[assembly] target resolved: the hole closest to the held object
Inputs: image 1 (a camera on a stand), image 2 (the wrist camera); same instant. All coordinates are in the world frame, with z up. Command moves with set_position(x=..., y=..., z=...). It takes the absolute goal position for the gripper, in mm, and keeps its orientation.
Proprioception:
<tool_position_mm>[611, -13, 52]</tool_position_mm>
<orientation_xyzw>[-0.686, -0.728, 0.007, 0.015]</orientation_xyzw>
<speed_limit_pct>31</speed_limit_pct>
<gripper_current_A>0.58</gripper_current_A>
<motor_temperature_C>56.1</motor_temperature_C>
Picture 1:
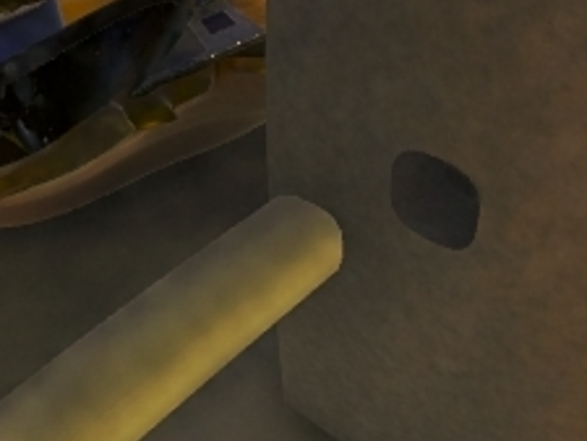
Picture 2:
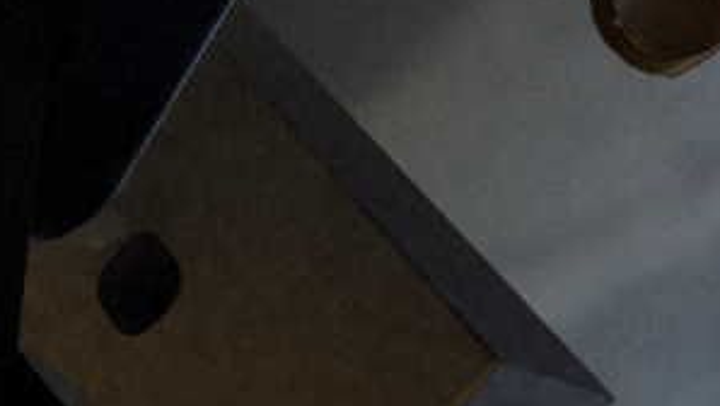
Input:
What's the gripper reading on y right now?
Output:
-13 mm

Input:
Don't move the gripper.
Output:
set_position(x=611, y=-13, z=52)

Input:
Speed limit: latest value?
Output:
31%
